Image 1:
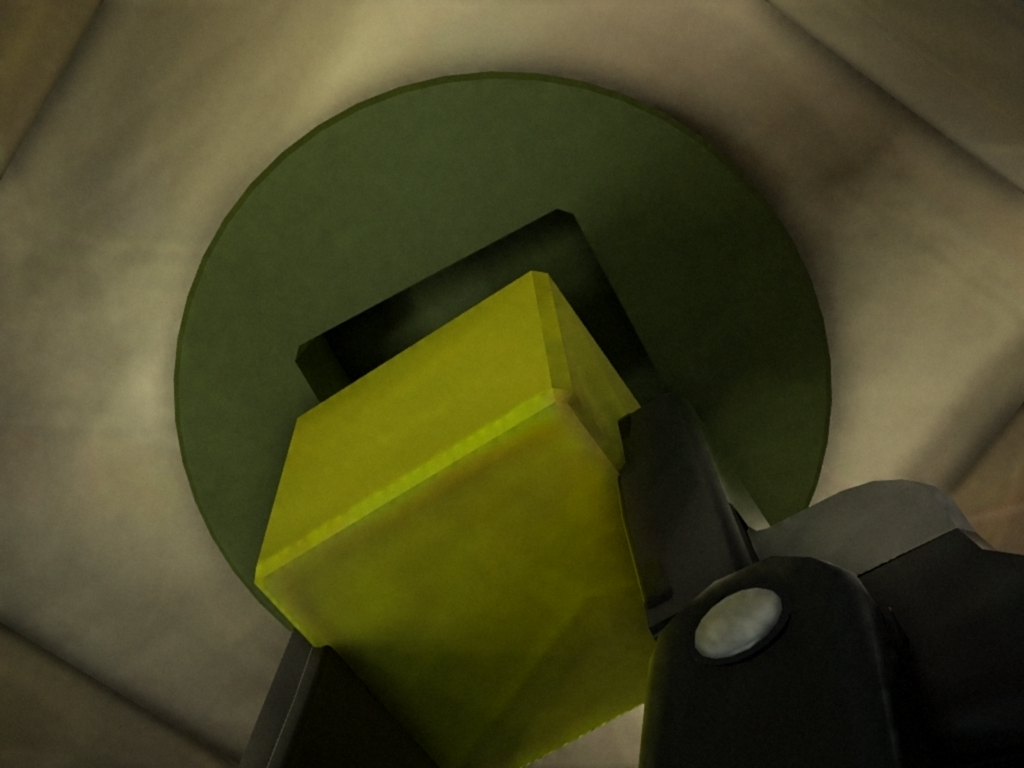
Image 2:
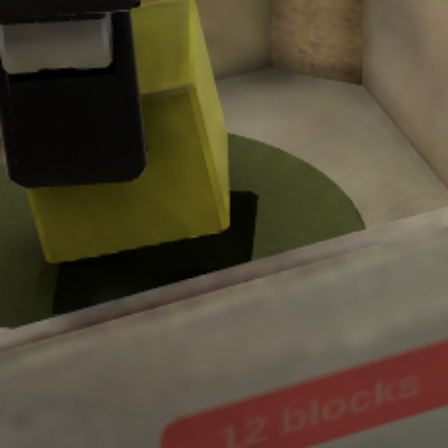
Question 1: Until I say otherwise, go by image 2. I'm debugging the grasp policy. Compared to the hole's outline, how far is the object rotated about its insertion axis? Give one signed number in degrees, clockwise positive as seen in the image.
-5.4°
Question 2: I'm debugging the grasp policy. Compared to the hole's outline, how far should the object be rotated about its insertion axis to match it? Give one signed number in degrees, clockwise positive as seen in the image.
5.4°
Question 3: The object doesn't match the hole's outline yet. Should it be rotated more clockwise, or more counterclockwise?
It should be rotated more clockwise.
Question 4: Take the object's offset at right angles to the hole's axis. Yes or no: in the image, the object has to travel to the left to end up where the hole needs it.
No
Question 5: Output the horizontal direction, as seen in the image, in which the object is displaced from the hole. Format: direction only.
left
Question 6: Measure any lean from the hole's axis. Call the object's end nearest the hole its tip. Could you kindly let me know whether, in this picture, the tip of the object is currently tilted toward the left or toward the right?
The tip is tilted toward the right.
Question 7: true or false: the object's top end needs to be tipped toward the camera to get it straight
true
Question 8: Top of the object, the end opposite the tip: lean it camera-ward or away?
Camera-ward
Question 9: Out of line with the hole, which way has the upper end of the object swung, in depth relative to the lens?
Away from the lens
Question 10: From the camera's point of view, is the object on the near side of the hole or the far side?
The far side.
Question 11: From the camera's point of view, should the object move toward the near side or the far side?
Toward the near side.
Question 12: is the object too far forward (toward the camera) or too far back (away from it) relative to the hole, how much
too far back, 1 mm
